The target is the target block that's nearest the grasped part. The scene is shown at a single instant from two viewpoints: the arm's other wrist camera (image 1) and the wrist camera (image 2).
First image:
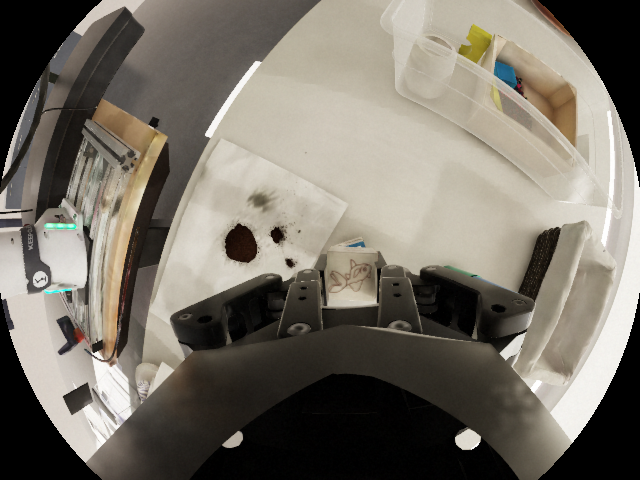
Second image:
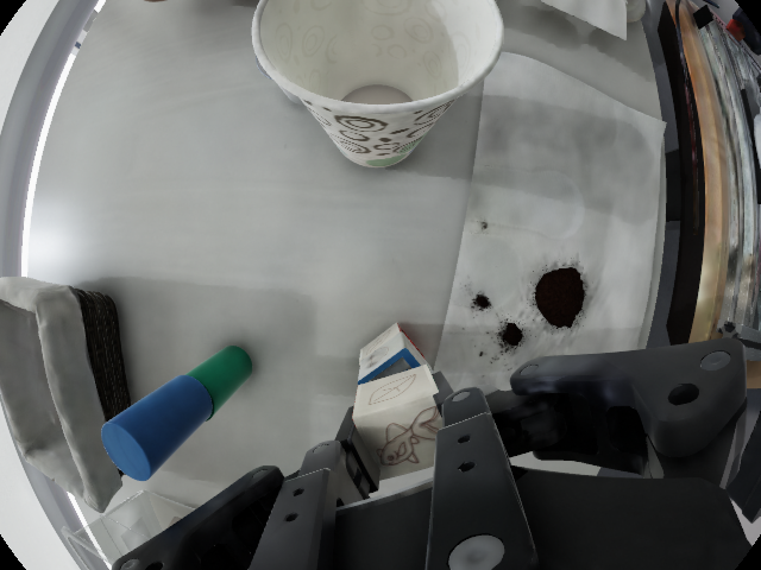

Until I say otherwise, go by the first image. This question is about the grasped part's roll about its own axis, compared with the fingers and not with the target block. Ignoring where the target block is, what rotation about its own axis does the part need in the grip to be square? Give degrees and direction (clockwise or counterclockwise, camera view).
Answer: 6° counterclockwise
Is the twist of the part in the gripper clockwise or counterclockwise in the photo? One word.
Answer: clockwise
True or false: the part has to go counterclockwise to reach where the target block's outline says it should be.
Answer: True.
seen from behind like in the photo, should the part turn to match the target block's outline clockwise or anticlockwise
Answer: anticlockwise
